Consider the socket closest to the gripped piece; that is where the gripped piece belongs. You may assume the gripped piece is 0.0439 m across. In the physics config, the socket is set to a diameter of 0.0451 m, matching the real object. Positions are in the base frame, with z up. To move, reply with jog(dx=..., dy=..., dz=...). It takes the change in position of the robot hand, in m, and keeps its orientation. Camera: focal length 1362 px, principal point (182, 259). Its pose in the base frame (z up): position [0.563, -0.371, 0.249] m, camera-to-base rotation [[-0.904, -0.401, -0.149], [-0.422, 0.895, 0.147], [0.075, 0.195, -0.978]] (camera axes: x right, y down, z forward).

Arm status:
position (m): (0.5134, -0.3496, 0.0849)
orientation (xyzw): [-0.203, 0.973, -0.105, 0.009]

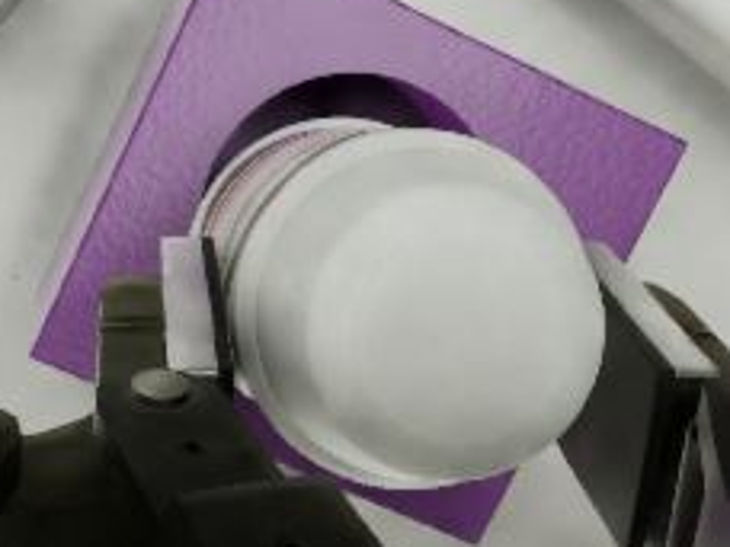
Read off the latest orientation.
[-0.203, 0.973, -0.105, 0.009]
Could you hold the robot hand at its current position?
jog(dx=0.0000, dy=0.0000, dz=0.0000)
